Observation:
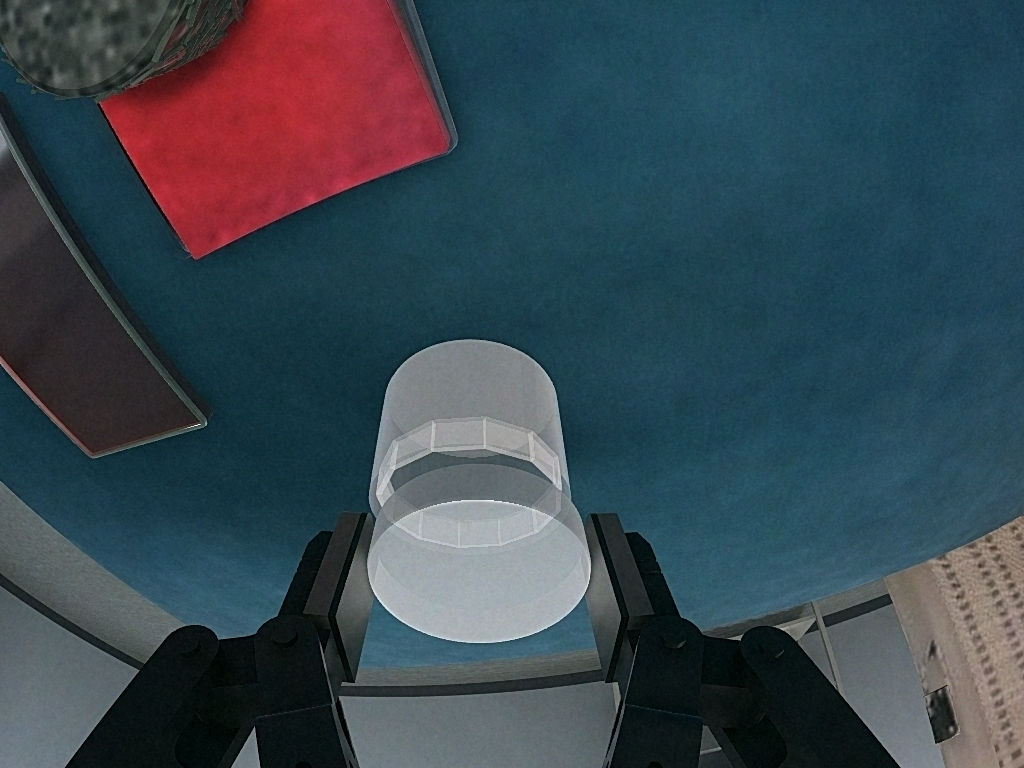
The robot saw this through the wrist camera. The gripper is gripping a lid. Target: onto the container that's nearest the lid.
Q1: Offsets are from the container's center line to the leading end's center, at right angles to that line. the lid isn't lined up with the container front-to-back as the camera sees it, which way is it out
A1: back, away from the camera
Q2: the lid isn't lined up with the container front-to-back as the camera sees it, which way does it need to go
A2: forward, toward the camera
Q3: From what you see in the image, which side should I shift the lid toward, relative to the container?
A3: The left
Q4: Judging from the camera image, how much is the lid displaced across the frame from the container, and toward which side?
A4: 2.4 mm toward the right
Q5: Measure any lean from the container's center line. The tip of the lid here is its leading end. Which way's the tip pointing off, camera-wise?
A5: Away from the camera.
